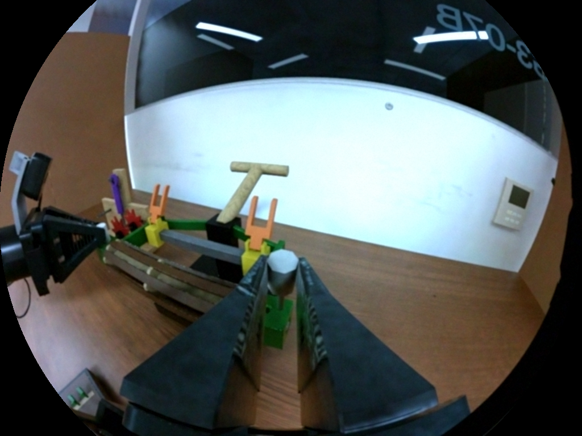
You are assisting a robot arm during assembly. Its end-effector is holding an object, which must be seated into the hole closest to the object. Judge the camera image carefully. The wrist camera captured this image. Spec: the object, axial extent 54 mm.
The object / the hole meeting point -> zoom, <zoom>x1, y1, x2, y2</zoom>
<zoom>220, 260, 320, 360</zoom>
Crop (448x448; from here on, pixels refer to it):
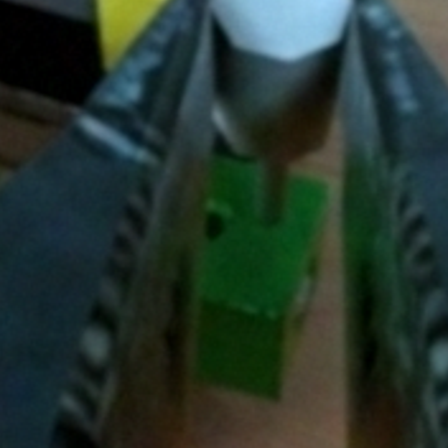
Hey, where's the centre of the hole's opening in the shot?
(209, 221)
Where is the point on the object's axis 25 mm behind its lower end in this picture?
(274, 143)
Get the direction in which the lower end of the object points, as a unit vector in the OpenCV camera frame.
[-0.06, 0.79, 0.62]
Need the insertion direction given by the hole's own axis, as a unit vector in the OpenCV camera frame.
[-0.06, 0.90, 0.43]
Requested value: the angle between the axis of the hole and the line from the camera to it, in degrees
38.2
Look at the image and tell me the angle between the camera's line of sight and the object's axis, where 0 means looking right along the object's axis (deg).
25.5
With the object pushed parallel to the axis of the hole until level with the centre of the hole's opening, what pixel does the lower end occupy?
(269, 235)
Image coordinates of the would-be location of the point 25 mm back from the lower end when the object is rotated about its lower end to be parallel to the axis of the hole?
(274, 111)
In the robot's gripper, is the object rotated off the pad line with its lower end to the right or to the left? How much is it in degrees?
0.6 degrees left
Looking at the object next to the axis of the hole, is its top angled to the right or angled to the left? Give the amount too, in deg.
0.4 degrees left
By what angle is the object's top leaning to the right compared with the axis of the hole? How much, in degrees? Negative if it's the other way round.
-0.4
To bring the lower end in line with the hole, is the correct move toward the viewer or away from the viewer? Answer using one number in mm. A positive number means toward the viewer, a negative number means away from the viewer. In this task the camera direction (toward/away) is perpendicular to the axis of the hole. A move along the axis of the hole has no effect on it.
-2.7
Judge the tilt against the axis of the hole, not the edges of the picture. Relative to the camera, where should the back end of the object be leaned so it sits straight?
Away from the camera
